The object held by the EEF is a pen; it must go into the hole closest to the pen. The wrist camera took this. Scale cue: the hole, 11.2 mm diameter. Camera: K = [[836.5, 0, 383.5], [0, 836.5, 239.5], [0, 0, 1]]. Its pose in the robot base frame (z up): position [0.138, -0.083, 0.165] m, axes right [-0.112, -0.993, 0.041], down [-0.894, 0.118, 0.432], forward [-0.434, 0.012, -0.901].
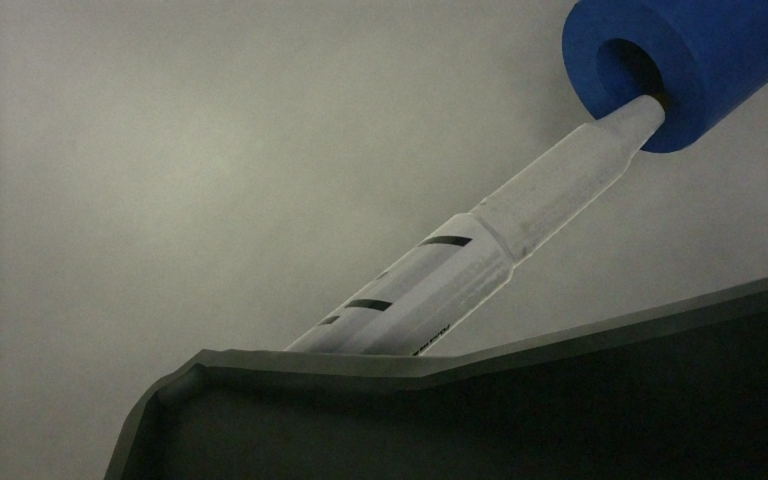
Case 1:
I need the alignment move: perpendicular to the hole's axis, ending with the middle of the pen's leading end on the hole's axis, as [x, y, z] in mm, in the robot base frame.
[2.0, 3.4, -4.5]
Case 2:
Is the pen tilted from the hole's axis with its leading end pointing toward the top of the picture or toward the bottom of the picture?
up
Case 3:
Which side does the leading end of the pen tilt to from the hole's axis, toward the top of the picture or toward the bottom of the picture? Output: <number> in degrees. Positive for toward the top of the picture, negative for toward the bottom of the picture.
1.6
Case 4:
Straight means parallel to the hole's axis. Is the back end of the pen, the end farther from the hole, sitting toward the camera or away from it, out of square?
Away from it
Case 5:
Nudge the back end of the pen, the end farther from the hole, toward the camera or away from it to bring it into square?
Toward the camera
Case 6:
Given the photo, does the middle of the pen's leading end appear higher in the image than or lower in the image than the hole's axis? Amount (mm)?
5.1 mm lower
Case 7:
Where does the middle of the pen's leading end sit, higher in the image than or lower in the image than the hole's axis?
lower
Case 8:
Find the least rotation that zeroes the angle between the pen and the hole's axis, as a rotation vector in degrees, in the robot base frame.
[3, 3, -3]
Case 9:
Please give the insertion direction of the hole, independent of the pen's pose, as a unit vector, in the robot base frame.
[0.27, -0.82, -0.50]
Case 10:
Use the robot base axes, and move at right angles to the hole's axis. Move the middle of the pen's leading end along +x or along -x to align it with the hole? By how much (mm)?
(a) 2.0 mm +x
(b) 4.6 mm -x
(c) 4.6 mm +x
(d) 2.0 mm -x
a
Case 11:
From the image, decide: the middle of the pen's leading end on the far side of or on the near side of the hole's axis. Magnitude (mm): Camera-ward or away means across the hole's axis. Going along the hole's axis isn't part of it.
3.2 mm to the near side
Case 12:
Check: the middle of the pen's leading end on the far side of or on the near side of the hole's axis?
near side
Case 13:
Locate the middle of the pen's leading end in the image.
[665, 98]
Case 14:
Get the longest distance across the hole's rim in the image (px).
85
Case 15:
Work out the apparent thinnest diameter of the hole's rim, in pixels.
56
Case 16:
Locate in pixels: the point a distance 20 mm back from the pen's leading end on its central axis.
[553, 189]
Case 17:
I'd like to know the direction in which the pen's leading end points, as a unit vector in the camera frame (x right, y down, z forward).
[0.76, -0.60, 0.23]
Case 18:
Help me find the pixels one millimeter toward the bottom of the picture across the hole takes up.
7.6
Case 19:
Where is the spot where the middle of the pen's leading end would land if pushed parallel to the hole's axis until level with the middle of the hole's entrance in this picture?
[665, 97]
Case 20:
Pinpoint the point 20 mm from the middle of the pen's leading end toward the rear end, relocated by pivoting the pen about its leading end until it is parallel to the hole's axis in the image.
[556, 181]
